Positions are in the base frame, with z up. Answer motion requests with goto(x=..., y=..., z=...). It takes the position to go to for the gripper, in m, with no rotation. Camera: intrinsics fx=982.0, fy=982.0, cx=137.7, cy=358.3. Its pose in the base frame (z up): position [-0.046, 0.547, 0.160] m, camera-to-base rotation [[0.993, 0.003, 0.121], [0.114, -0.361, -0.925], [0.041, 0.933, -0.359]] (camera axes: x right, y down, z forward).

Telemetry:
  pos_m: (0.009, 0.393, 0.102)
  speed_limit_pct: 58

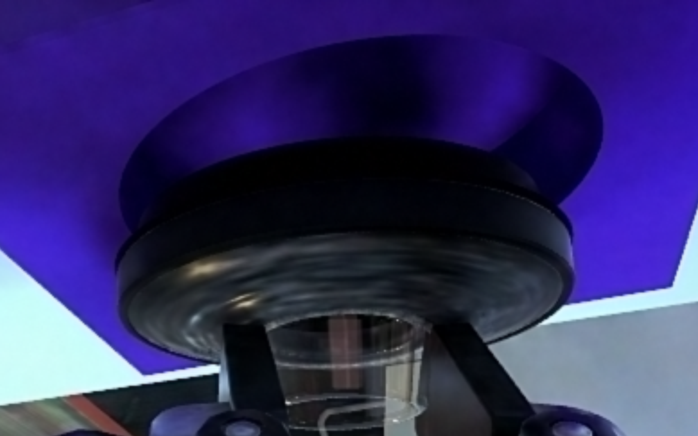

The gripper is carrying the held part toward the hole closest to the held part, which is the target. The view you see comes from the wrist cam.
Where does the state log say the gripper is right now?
(0.009, 0.393, 0.102)

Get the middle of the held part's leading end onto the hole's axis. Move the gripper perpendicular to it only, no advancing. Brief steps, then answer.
Now at (0.009, 0.393, 0.102)
Move by (0.003, 0.005, 0.000)
x: 0.009 + 0.003 = 0.012
y: 0.393 + 0.005 = 0.398
z: 0.102 + 0.000 = 0.102
So: goto(x=0.012, y=0.398, z=0.102)
